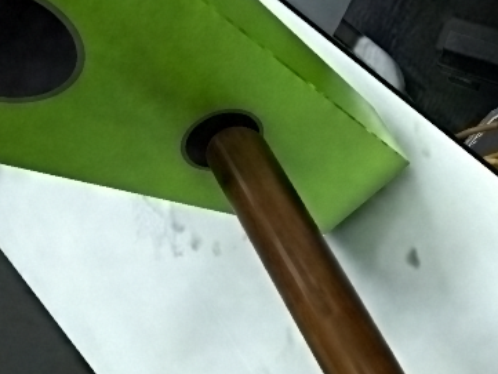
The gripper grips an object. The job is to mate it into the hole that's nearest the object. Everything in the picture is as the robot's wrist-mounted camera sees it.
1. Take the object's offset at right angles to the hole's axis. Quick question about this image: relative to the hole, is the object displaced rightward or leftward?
It's displaced rightward.

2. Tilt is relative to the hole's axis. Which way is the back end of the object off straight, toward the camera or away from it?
Toward the camera, by 13°.

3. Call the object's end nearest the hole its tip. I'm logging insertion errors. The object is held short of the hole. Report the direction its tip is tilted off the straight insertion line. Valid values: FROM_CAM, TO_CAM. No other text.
FROM_CAM

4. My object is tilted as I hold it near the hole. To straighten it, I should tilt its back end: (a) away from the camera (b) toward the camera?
a
